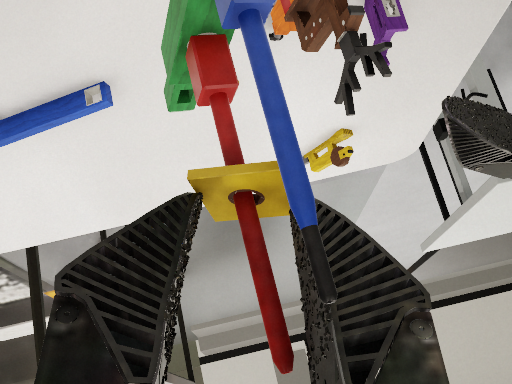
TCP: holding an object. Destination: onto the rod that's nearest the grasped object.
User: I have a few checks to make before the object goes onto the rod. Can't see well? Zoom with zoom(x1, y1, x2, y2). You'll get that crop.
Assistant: zoom(150, 60, 380, 290)
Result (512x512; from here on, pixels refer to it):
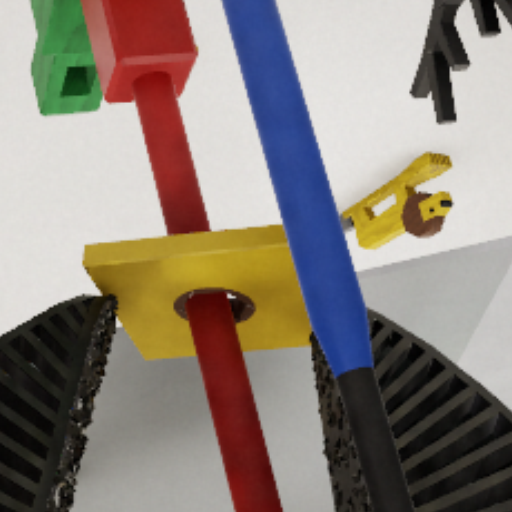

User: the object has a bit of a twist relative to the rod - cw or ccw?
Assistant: ccw

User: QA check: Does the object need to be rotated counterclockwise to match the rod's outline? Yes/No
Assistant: No

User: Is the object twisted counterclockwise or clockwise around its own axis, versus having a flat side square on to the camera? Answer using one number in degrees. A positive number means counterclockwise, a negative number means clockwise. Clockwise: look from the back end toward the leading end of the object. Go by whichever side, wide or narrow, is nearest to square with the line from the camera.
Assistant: 14.8
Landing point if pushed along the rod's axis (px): (163, 81)
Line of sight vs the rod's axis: 61.4°
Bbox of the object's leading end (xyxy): [83, 220, 334, 340]

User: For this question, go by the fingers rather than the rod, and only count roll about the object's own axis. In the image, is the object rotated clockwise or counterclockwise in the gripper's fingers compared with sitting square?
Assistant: counterclockwise

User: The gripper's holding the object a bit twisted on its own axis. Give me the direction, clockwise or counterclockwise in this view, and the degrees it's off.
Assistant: Counterclockwise, 19.0°

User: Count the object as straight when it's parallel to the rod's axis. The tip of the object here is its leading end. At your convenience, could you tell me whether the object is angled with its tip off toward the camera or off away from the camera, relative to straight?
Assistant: Away

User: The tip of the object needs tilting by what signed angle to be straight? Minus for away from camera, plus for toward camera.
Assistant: +10.7°

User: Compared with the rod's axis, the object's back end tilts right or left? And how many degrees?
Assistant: 14.1° left

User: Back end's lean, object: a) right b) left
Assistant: b
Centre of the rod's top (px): (151, 82)

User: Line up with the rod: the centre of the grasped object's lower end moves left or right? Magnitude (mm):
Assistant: 1.6 mm left

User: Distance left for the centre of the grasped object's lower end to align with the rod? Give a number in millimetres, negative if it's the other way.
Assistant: 1.6
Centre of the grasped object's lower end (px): (215, 285)
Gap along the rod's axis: 32.0 mm

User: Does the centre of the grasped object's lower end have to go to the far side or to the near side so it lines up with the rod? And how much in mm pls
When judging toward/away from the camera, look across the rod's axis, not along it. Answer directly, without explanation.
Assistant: 0.5 mm to the near side
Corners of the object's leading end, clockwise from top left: (83, 243), (297, 220), (334, 323), (145, 340)
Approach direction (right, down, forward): [-0.24, -0.92, 0.32]
